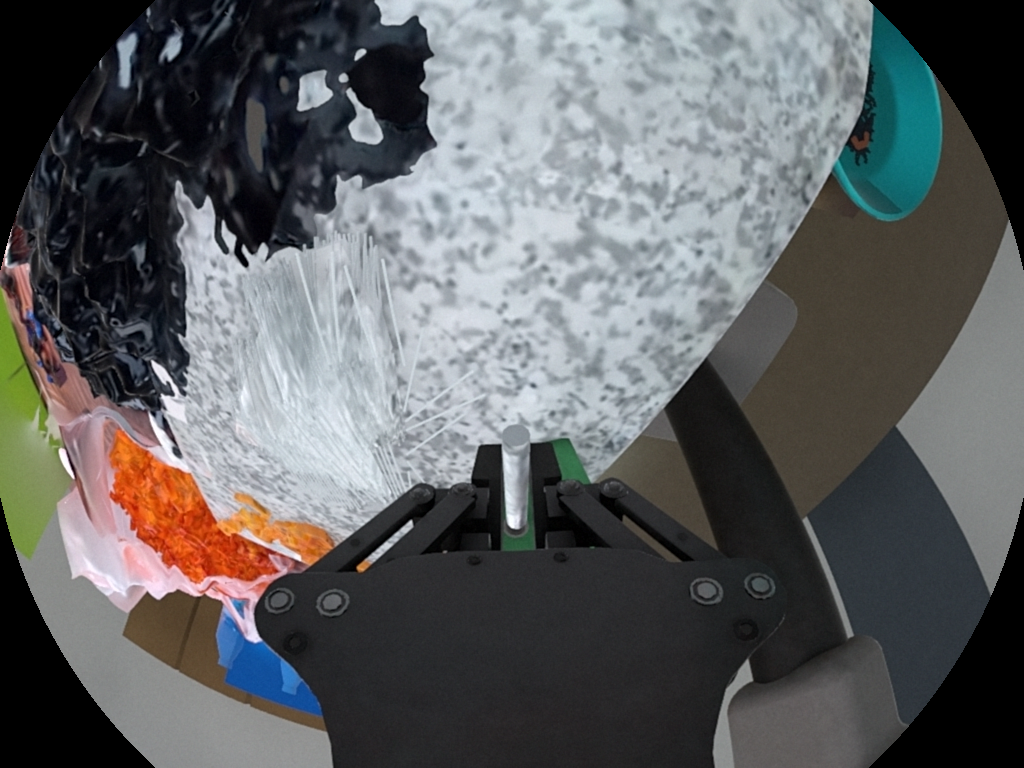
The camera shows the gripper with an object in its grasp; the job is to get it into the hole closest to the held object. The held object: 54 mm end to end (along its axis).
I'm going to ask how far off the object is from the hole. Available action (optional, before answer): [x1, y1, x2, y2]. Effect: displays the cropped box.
[450, 450, 570, 570]
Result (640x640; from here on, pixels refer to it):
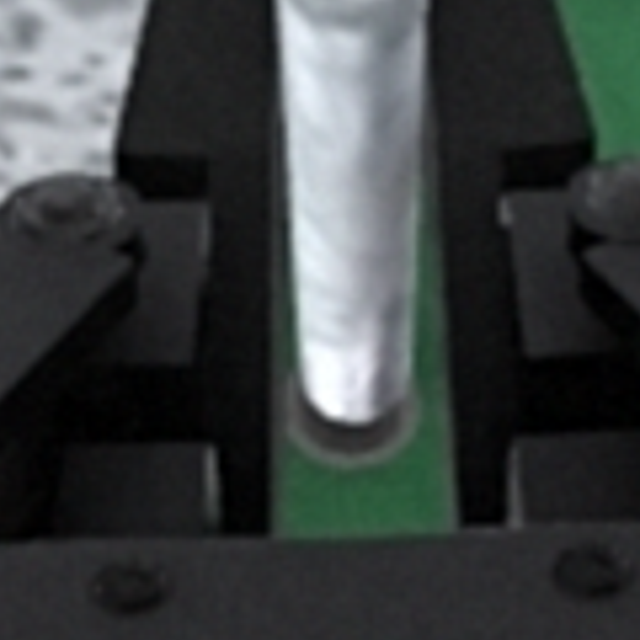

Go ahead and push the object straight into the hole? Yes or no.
No. Tilt the object's rear end 4.5° to the far side, pivoting on its leading end. Shift the object 2.1 mm to the far side. Then guide it straight in.

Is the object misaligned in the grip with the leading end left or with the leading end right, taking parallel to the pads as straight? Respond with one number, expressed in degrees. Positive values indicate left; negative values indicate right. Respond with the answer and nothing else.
-0.7

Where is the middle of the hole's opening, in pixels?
(351, 406)

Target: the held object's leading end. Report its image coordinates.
(356, 373)

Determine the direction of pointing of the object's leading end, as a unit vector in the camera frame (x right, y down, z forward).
[0.01, 0.73, 0.68]

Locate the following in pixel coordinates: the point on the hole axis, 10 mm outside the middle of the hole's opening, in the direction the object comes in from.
(350, 342)

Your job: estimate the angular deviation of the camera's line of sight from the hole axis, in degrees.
29.0

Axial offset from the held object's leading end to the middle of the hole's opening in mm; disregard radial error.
9.0 mm

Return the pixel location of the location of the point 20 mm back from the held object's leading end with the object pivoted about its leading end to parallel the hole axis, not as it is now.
(354, 224)

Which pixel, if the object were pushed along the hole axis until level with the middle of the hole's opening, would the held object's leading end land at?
(356, 429)
